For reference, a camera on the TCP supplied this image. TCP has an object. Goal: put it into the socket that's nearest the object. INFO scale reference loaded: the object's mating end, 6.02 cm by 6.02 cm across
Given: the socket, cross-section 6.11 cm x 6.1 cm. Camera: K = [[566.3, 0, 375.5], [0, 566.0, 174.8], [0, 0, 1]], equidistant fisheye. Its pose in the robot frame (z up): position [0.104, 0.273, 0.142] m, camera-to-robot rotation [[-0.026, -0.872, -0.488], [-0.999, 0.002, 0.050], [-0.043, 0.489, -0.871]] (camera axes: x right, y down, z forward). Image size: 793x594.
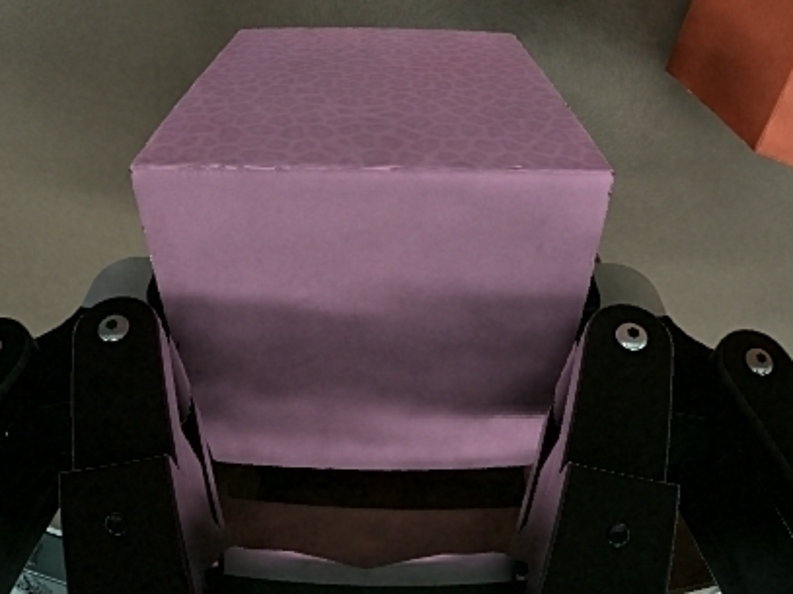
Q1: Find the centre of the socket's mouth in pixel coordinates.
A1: (396,384)
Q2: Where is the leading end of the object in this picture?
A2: (375,356)
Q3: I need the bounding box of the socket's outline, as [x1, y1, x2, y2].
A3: [225, 288, 559, 504]
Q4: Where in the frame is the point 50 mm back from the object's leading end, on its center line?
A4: (377,152)
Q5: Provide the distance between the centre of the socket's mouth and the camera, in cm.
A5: 12.3 cm
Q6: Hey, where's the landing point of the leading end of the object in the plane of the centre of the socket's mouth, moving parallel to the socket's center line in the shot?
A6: (375,363)
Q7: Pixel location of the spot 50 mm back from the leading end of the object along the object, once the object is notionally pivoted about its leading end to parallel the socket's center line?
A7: (372,150)
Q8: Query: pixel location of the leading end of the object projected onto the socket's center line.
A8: (396,376)
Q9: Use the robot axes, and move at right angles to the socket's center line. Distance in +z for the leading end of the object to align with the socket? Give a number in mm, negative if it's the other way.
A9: 5.9
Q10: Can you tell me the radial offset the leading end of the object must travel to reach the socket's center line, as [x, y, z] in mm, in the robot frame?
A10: [-0.1, -4.7, 5.9]
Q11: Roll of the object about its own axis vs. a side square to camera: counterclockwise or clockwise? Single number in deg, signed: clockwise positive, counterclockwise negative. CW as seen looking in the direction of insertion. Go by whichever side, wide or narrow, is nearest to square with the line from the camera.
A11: 0
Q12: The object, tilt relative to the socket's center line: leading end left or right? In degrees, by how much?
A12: left, 1°
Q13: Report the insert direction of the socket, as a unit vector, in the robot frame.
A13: [-1.00, 0.02, 0.00]
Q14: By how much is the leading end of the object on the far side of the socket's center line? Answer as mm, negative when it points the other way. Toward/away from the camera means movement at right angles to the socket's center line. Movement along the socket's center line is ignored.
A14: 6.0
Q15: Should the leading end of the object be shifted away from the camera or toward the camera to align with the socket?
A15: toward
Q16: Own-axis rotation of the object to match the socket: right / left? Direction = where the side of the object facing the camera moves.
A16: left
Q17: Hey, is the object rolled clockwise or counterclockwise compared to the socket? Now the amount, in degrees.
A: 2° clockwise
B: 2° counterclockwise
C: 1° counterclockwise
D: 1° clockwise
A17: B
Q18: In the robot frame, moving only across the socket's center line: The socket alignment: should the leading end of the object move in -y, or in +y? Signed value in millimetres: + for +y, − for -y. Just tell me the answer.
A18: -4.7
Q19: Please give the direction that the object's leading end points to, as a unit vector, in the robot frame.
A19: [-1.00, 0.04, -0.02]
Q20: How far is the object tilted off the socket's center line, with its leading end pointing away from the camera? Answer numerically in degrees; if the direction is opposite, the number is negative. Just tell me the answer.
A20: 1
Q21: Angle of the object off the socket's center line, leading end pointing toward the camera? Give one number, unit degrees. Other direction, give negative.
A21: -1
